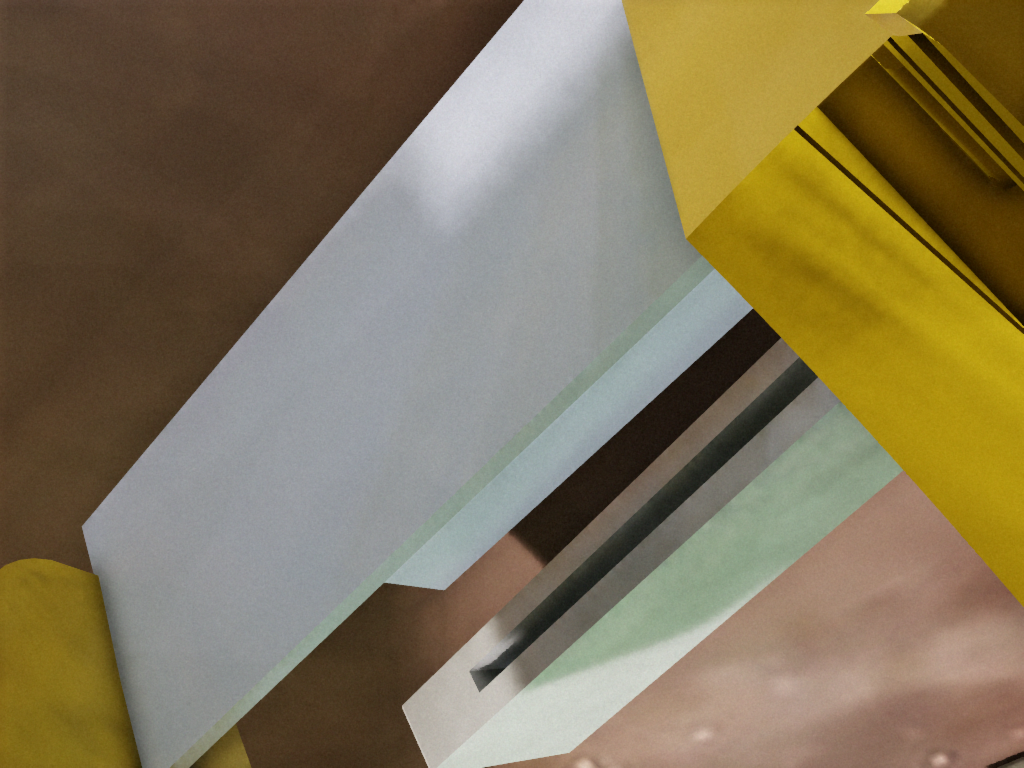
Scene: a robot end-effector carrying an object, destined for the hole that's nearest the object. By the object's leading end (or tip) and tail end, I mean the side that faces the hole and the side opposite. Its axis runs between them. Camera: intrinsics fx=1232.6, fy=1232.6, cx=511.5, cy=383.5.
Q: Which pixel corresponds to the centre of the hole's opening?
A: (669, 498)
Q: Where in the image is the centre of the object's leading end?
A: (647, 394)
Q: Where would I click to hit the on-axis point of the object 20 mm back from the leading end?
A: (485, 347)
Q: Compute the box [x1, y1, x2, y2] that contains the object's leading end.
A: [438, 150, 912, 590]
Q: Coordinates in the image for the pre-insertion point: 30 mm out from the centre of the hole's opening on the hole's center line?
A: (413, 480)
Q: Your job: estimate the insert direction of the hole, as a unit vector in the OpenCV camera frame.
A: [0.67, 0.11, 0.73]
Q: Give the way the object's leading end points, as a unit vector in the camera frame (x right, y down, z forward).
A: [0.66, 0.18, 0.73]
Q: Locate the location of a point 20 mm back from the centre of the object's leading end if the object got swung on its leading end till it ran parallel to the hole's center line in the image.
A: (481, 366)
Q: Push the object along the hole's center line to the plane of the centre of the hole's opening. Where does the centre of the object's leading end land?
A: (678, 400)
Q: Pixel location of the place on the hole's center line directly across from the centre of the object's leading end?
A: (637, 496)
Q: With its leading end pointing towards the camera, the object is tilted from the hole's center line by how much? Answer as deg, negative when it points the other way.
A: 0
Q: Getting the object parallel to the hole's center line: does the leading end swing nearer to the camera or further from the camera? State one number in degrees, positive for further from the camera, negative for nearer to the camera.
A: 0
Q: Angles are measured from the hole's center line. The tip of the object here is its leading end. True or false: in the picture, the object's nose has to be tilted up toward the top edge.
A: True
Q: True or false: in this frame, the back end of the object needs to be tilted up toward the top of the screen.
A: False
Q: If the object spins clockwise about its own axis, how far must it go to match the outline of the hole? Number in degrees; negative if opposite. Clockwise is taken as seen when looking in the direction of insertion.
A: -1
